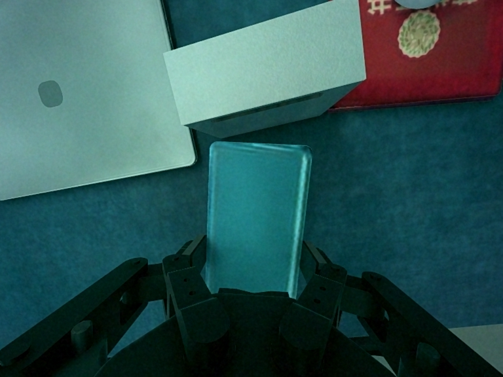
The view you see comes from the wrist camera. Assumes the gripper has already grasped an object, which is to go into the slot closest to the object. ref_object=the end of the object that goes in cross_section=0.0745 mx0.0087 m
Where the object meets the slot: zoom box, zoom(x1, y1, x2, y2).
zoom(110, 50, 410, 350)
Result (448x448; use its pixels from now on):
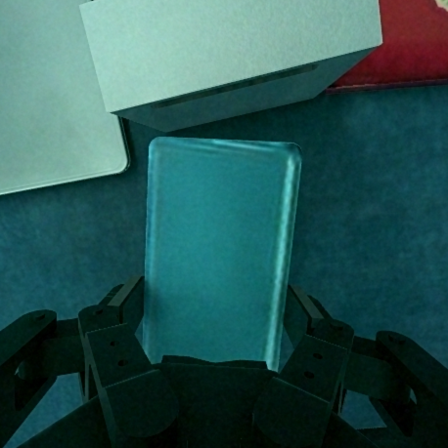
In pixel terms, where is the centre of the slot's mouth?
(231, 87)
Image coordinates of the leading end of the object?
(224, 138)
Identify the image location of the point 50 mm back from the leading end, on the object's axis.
(220, 239)
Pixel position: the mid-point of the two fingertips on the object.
(214, 296)
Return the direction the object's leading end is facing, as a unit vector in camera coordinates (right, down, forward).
[0.03, -0.99, -0.17]
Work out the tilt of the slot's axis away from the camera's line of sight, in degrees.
76°
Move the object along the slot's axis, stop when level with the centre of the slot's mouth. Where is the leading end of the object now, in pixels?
(215, 93)
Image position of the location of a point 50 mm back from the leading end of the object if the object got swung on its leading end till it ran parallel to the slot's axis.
(243, 237)
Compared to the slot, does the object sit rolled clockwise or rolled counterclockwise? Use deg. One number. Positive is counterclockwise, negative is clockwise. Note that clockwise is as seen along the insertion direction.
-5
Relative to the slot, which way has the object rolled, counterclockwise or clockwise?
Clockwise
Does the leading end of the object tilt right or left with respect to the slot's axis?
Right
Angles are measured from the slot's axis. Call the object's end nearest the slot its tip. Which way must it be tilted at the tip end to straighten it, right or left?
left
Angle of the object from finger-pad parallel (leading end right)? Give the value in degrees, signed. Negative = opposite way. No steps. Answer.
-1
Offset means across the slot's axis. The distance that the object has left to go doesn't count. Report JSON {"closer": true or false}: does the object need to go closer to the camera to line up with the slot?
{"closer": true}
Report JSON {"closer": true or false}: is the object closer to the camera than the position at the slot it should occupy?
{"closer": false}
